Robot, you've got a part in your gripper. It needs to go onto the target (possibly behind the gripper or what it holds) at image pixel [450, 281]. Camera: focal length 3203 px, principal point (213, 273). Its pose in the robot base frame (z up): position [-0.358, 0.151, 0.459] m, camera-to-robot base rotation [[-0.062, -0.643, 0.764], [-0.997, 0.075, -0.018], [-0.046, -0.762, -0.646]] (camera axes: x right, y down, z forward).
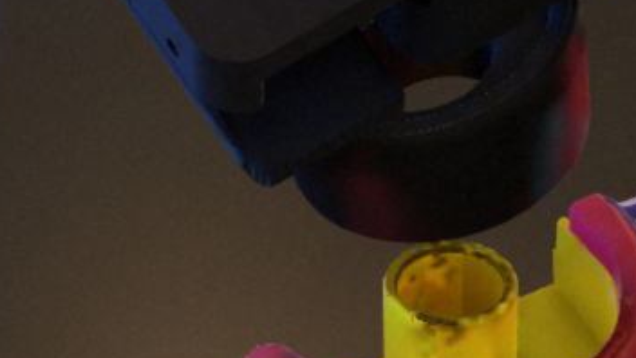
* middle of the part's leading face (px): (439, 131)
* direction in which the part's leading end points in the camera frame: [0.23, 0.66, 0.72]
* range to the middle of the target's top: 48.0 cm
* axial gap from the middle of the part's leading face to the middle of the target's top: 26 mm
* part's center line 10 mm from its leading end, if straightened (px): (439, 75)
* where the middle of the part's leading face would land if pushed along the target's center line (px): (439, 269)
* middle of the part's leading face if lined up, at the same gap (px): (450, 143)
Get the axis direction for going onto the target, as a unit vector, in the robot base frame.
[0.00, 0.00, -1.00]
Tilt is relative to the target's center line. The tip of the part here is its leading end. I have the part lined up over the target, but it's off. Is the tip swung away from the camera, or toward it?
Away from the camera.
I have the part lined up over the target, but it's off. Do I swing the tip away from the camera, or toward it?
Toward the camera.
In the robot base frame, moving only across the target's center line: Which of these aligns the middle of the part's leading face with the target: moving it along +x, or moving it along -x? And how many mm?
-x, 3 mm
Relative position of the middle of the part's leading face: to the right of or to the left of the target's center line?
left
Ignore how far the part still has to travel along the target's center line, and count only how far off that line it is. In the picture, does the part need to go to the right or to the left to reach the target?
It needs to go to the right.
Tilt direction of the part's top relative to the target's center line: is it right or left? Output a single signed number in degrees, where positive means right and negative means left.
-10
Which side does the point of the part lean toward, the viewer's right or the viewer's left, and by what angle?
The viewer's right, 10°
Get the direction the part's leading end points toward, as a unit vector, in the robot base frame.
[0.11, -0.20, -0.97]
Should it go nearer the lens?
Yes
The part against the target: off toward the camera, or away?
away
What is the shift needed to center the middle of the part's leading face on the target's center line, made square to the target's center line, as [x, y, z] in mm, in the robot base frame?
[-3.0, -1.3, 0.0]
